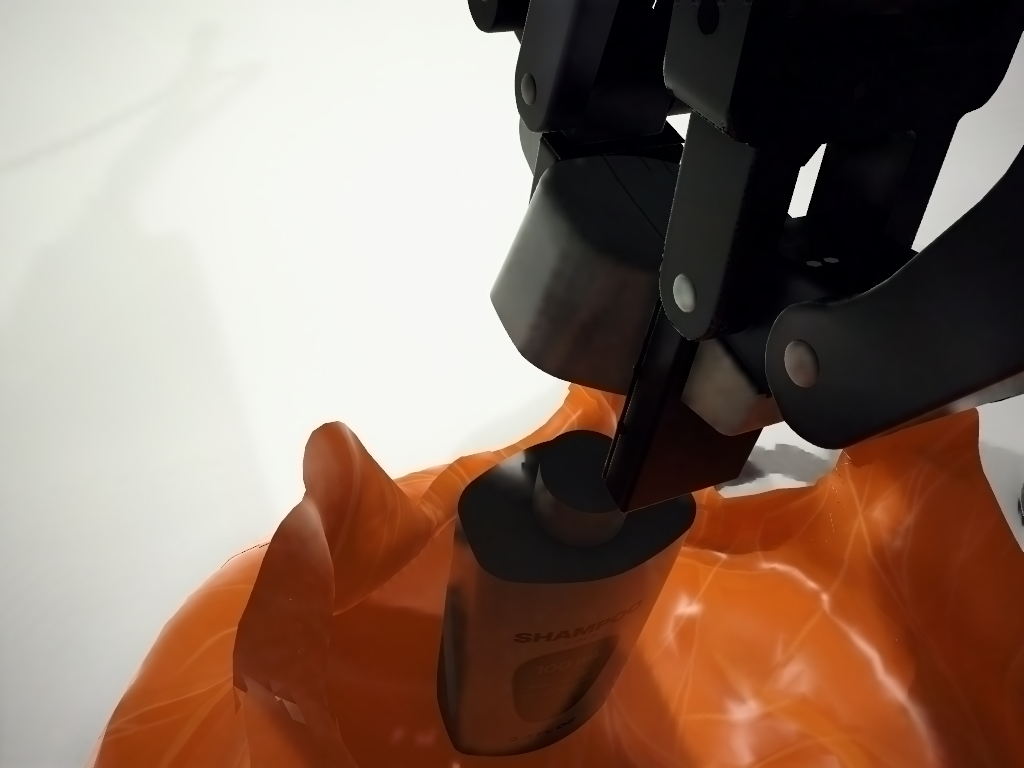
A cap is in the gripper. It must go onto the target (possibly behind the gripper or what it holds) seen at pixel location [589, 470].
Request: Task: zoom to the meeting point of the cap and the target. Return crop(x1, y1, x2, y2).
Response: crop(410, 130, 870, 590)
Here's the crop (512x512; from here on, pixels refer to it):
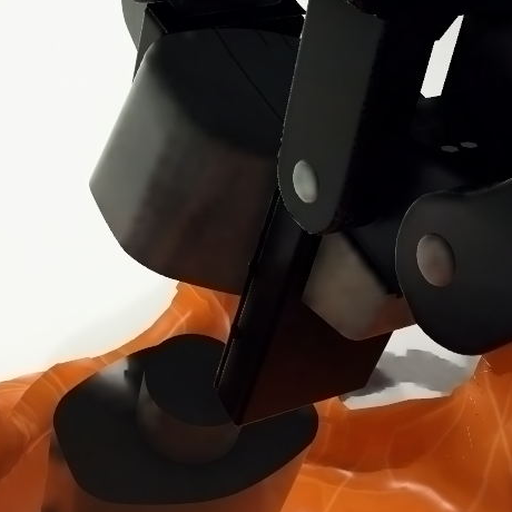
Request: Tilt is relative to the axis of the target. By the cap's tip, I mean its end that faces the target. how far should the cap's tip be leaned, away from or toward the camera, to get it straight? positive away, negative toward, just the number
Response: +13°
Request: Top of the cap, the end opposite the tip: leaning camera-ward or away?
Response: Away
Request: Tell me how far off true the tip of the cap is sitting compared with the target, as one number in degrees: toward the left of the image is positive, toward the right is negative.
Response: 12°
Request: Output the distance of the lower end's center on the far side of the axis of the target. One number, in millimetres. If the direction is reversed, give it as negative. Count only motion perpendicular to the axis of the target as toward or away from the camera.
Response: 2.4
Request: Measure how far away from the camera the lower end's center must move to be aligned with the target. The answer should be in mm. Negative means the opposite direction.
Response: -2.4
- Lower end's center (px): (244, 222)
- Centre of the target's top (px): (199, 378)
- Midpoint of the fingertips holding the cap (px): (228, 296)
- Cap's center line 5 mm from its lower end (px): (261, 195)
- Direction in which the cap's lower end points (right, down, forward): [-0.36, 0.71, 0.60]
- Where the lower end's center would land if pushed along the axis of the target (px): (202, 366)
